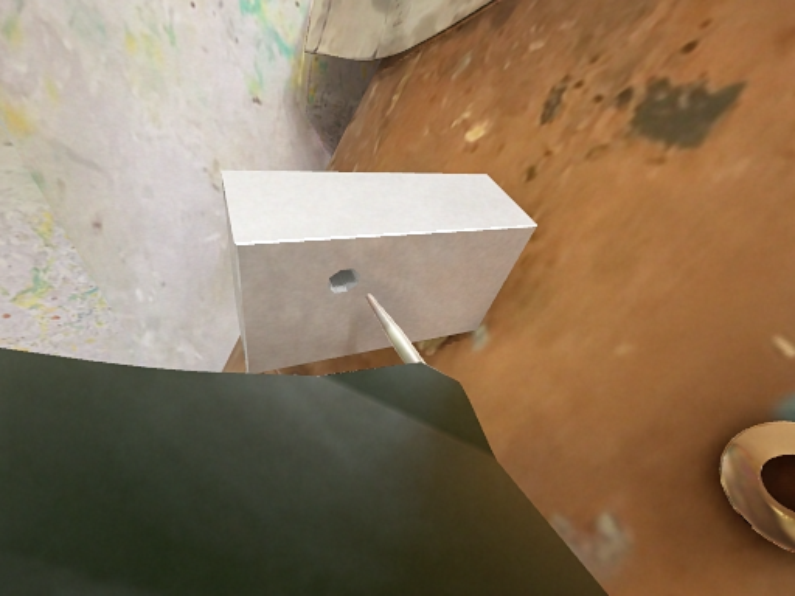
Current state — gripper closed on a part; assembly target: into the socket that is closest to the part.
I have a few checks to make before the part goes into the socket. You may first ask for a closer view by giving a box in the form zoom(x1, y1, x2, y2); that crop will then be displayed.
zoom(280, 230, 440, 390)
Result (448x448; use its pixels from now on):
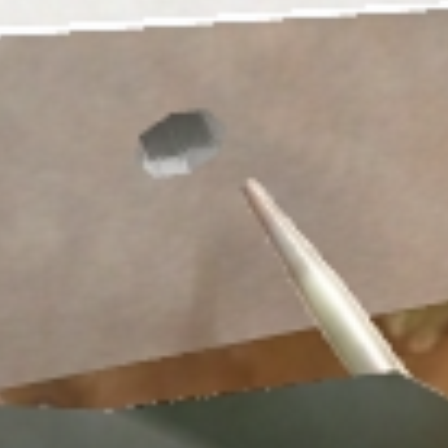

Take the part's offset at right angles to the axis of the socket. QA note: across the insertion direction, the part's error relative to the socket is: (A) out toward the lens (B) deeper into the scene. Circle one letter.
B

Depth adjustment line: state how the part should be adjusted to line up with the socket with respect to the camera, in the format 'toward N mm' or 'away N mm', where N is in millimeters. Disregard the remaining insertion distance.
toward 4.2 mm

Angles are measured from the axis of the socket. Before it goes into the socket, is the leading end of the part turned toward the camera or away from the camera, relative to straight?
toward

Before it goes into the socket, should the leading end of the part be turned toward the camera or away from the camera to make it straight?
away

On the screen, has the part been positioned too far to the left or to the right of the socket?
It has been positioned too far to the right.

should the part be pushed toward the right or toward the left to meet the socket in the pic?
toward the left
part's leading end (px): (244, 181)
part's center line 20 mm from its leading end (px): (355, 338)
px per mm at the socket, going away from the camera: 6.6
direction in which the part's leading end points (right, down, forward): [-0.56, -0.77, 0.31]
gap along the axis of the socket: 4.3 mm
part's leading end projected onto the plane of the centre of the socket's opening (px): (231, 151)
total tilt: 20°
